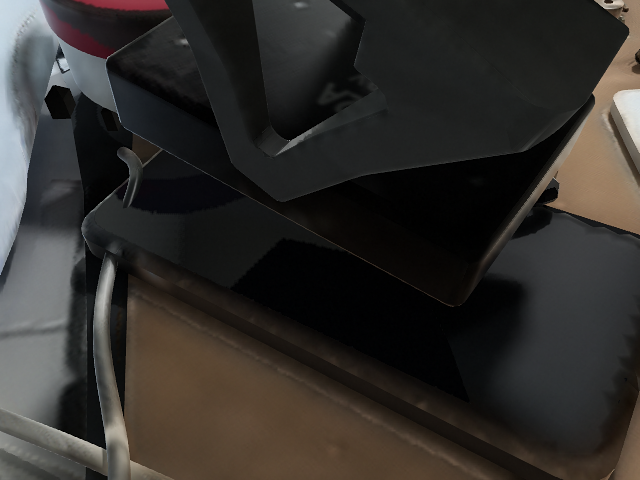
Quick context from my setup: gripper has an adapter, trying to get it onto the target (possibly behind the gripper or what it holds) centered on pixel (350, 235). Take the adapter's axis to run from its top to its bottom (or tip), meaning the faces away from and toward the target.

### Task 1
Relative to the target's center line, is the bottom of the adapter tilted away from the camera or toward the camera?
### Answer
away
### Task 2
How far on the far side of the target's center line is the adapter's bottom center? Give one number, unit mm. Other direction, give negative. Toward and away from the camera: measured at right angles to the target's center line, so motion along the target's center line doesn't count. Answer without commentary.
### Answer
-0.4
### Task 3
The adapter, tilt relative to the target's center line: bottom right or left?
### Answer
left
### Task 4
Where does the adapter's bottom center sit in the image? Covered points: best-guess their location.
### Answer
x=345, y=141
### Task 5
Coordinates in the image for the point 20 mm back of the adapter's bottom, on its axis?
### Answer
x=352, y=75
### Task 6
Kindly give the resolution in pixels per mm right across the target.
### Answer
3.5
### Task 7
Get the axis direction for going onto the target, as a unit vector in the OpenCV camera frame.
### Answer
[0.06, 0.70, 0.71]
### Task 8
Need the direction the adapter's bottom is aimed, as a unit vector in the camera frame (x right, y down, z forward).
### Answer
[-0.05, 0.61, 0.79]
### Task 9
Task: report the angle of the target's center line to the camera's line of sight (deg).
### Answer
45°
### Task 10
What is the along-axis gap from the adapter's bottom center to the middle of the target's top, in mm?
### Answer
33.1 mm
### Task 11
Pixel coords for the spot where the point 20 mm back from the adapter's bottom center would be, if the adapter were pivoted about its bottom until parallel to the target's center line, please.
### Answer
x=342, y=69
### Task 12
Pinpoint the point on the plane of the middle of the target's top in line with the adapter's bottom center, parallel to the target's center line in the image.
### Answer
x=349, y=236
